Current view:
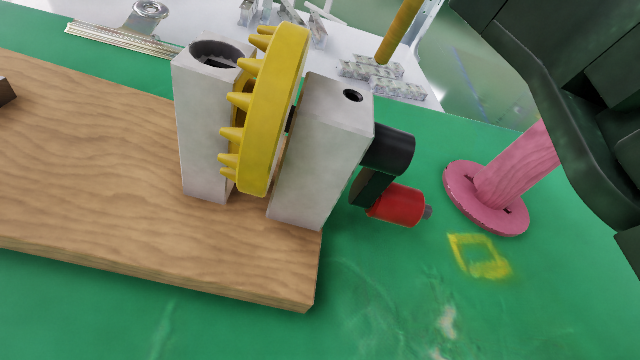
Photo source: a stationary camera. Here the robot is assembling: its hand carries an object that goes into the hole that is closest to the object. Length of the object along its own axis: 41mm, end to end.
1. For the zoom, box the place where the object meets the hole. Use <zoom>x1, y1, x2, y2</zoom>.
<zoom>320, 0, 470, 150</zoom>
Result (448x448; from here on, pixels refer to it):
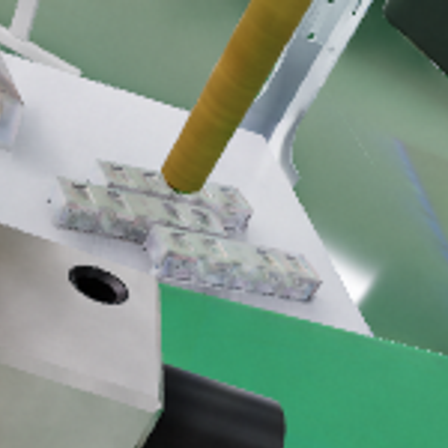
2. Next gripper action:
Tilt the object's rear end 4° left and 7° away from the camera, pivoting on its leading end. Shift the object 3 mm left. Then slide it straight in.
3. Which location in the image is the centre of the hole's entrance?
(98,284)
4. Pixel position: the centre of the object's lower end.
(178,184)
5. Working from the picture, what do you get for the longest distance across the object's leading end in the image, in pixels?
46
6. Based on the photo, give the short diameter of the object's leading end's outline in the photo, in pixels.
23
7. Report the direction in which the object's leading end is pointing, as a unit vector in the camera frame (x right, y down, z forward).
[-0.31, 0.52, 0.79]
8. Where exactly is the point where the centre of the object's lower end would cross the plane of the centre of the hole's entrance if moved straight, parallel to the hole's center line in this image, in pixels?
(124,297)
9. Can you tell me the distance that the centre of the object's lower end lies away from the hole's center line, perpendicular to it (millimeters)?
4
